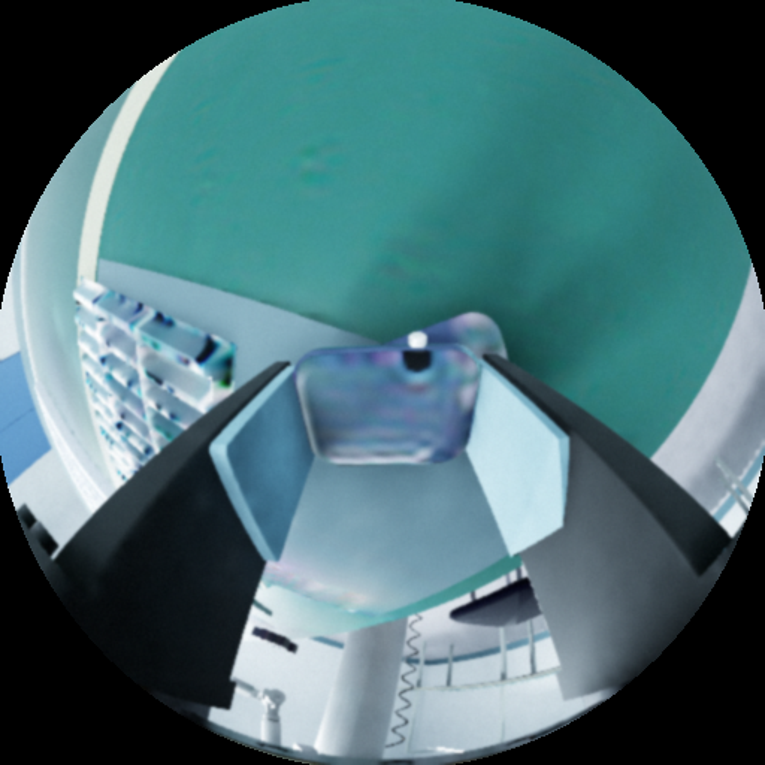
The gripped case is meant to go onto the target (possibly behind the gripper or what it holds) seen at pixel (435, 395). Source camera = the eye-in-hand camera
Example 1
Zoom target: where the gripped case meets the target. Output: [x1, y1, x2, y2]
[220, 230, 580, 590]
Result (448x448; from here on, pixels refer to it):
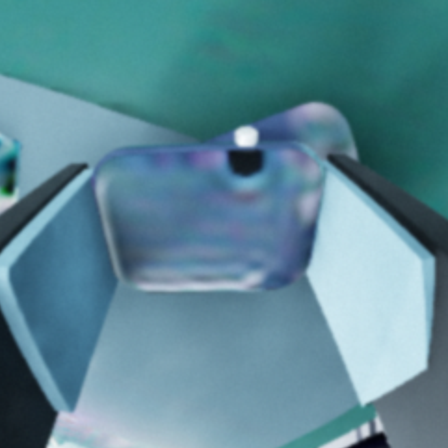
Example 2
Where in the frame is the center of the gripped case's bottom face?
(209, 212)
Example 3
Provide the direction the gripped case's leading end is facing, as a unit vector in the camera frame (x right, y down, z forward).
[0.00, -0.49, 0.87]
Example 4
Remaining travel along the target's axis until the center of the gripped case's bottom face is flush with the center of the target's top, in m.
0.0087 m
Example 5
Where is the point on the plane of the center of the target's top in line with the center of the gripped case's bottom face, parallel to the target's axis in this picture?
(214, 195)
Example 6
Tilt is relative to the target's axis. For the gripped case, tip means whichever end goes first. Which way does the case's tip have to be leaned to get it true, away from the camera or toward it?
Away
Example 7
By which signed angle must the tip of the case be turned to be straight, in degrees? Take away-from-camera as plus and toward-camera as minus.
+5°
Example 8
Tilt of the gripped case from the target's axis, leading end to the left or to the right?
Left
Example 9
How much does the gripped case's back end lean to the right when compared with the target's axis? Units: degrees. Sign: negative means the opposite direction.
10
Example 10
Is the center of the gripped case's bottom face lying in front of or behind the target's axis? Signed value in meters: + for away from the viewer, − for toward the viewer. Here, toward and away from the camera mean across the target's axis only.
-0.0007
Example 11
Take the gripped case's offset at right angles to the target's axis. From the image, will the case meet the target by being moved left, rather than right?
No
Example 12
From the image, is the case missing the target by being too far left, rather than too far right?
Yes
